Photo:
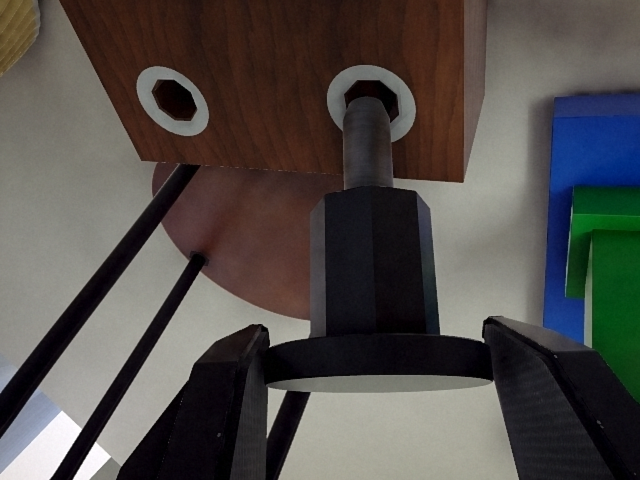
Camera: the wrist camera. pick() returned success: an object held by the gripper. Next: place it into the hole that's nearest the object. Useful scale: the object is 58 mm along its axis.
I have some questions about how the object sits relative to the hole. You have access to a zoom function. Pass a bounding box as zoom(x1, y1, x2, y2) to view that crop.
zoom(250, 0, 520, 270)
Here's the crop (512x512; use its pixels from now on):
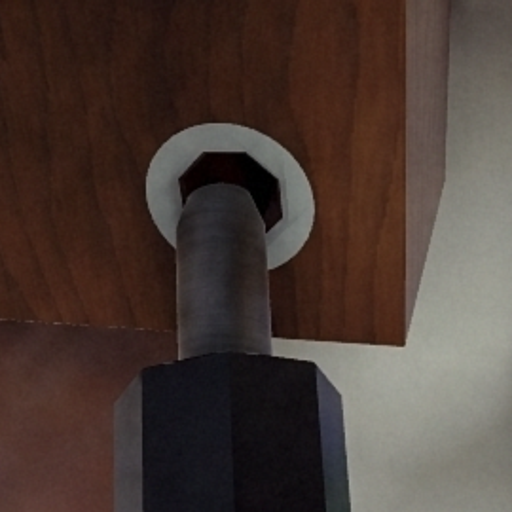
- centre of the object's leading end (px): [218, 200]
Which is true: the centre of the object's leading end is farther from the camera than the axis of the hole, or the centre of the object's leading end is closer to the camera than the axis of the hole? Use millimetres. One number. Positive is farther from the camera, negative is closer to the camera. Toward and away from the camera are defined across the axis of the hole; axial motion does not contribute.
-1.6
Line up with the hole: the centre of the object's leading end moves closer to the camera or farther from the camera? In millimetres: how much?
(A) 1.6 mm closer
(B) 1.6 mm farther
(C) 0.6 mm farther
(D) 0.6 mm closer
B
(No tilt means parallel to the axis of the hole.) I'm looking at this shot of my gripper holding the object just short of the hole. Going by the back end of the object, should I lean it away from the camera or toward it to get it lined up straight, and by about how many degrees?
Toward the camera, 17°
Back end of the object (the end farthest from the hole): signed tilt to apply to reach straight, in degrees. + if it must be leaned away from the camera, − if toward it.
-17°
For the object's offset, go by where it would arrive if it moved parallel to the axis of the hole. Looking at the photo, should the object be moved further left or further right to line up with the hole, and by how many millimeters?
Further right, 1.1 mm
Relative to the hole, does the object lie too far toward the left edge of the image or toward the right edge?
It lies too far toward the left edge.
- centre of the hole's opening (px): [228, 202]
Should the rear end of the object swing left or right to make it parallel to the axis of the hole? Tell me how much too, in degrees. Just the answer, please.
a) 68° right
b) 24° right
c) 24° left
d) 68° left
c
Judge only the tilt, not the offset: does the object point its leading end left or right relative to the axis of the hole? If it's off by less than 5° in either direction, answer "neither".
left
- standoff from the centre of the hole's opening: 2.4 mm
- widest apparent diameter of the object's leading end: 73 px
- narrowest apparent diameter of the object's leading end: 41 px
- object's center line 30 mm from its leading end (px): [229, 450]
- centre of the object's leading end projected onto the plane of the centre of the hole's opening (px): [224, 188]
